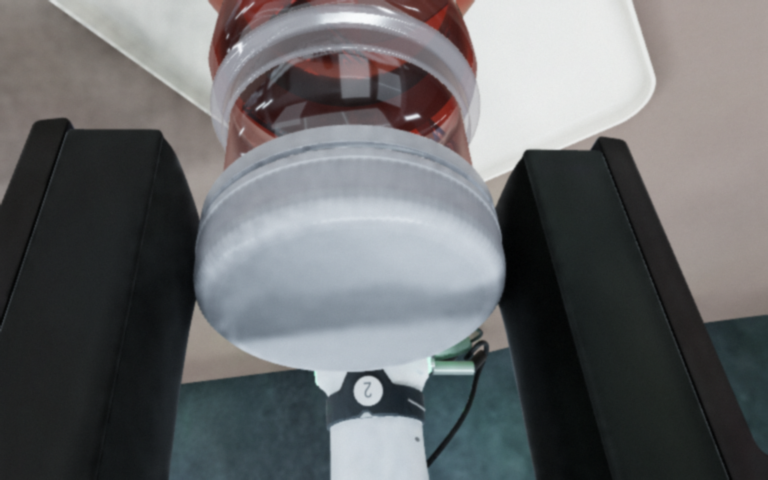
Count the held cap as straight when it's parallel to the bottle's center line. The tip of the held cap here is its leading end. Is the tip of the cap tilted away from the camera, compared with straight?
Yes

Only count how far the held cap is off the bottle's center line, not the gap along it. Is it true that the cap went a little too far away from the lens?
Yes

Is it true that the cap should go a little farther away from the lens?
No
